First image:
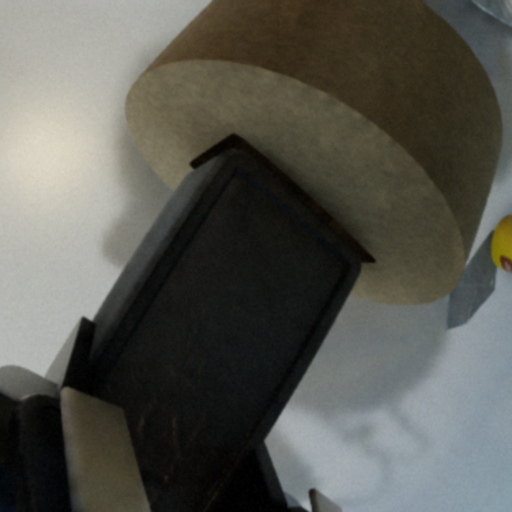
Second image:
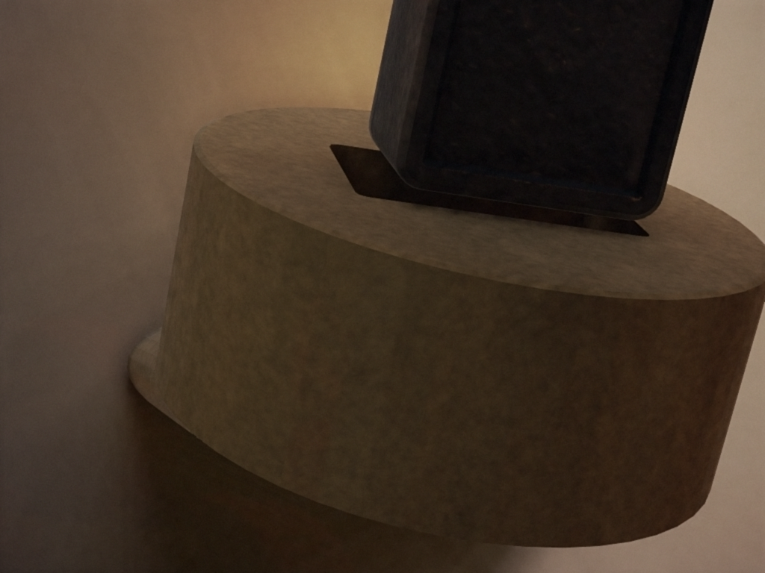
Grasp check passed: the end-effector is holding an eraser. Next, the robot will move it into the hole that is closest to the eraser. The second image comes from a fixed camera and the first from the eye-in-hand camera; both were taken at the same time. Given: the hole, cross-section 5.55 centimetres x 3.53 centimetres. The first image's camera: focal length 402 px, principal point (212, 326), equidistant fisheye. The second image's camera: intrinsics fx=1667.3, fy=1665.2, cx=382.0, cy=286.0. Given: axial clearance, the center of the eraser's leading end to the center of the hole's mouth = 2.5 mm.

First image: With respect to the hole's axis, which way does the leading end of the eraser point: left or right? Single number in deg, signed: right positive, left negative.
0.6

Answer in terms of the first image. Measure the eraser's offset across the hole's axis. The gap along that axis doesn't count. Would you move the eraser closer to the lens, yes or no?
No

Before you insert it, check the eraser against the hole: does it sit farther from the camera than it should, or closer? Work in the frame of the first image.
Closer

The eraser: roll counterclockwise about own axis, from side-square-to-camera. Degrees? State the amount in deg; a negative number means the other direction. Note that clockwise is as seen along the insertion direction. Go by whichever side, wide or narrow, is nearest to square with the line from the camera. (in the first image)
-22.7

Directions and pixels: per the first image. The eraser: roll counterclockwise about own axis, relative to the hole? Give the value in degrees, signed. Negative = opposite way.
0.2

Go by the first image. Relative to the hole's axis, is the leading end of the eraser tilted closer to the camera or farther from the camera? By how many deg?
0.9° closer
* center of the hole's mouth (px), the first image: (280, 208)
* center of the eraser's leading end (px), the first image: (279, 208)
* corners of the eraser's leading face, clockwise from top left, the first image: (196, 167), (239, 142), (365, 257), (306, 255)
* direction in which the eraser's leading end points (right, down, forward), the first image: [0.52, -0.85, 0.05]
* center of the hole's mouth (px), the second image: (484, 188)
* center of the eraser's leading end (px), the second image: (506, 185)
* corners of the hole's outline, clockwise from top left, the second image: (326, 142), (594, 182), (652, 237), (357, 195)
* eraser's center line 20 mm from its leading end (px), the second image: (530, 79)
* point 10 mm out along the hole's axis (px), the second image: (496, 137)
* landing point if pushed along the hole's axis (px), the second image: (503, 198)
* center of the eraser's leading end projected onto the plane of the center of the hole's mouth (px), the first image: (283, 201)

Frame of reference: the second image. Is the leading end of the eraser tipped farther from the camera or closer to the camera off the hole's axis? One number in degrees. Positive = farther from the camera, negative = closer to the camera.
-1.1

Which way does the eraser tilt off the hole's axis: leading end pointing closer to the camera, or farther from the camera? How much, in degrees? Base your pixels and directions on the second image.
1.1° closer

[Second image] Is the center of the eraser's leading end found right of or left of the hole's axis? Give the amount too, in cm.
0.38 cm right

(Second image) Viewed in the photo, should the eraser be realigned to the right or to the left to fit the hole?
Left
